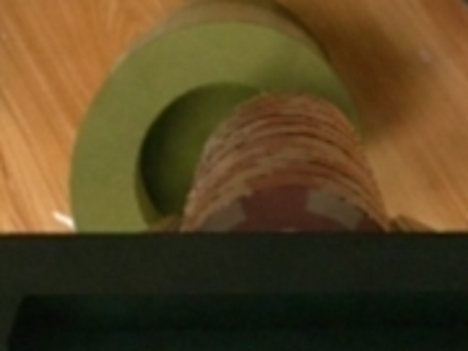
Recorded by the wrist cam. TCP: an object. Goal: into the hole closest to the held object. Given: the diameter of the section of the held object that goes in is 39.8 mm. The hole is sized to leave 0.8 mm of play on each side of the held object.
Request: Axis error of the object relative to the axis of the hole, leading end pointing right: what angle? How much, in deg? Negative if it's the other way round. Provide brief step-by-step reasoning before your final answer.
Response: Leading end at (283,178)
30 mm back along its center line: (284,229)
If it were straight, that would be at (296,231)
The difference has a component of 11.7 px left
At about 5.2 px/mm, that's 11.7 / 5.2 = 2.2 mm
Its tail end leans asin(2.2 / 30) = 4° that way, so its leading end points right
Answer: +4
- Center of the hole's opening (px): (221,170)
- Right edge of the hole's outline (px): (305,152)
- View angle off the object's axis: 17°
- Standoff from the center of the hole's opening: 9.0 mm
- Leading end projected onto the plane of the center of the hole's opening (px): (280,166)
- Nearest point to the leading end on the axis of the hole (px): (221,183)
